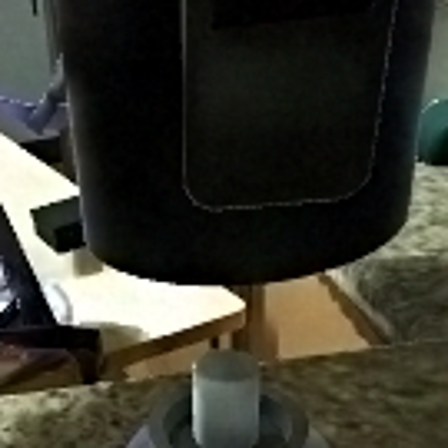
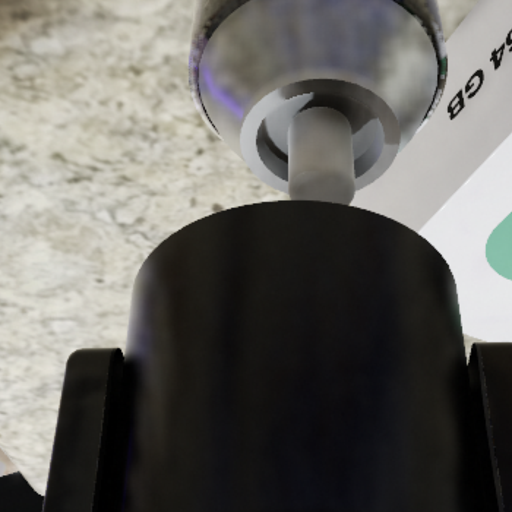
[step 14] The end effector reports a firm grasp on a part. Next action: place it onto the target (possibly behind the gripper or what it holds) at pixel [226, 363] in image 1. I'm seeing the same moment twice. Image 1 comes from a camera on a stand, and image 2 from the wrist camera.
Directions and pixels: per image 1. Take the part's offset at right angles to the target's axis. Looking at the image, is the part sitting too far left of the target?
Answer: No
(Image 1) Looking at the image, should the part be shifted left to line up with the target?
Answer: Yes
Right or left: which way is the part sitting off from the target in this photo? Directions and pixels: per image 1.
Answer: right
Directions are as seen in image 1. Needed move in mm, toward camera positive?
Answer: 5.3 mm
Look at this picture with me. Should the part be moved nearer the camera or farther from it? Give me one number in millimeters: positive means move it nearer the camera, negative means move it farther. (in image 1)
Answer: +5.3 mm
